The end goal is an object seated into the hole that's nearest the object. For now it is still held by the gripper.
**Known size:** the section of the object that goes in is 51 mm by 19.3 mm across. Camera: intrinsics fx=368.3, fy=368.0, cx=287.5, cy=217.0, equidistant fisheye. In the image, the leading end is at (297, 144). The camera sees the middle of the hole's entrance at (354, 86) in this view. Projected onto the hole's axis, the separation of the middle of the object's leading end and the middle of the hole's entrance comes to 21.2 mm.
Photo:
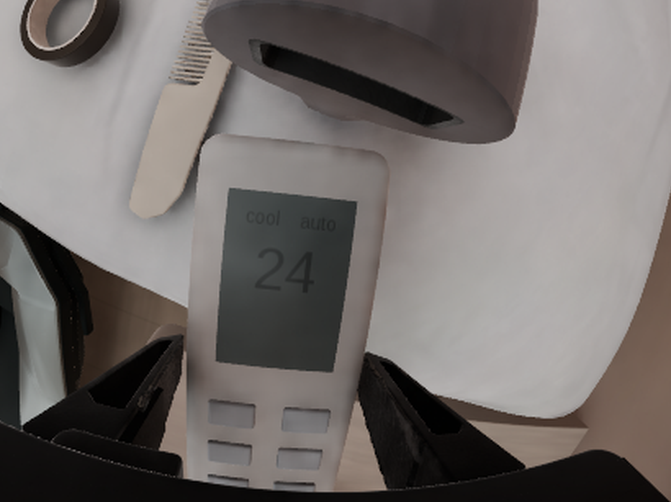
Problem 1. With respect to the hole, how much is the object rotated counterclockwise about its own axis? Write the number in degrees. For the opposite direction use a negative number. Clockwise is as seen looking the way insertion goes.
1
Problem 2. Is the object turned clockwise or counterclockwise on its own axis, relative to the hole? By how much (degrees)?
counterclockwise, 1 deg
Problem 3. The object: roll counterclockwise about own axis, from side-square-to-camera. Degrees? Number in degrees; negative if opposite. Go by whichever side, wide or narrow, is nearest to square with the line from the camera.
-2
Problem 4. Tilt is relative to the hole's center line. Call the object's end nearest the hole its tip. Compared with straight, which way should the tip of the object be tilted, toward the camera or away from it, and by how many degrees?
Toward the camera, 3°
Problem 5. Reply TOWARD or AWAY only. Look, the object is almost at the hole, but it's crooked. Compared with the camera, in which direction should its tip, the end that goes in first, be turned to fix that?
TOWARD
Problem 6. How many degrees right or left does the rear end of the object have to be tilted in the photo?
13° left.
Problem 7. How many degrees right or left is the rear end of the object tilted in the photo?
13° right.
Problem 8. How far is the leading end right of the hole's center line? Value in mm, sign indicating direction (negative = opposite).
-9.7
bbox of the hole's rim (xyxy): [258, 40, 458, 126]
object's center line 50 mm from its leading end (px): (278, 317)
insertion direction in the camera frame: [0.33, -0.94, -0.13]
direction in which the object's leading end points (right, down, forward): [0.11, -0.99, -0.07]
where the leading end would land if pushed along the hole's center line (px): (321, 75)
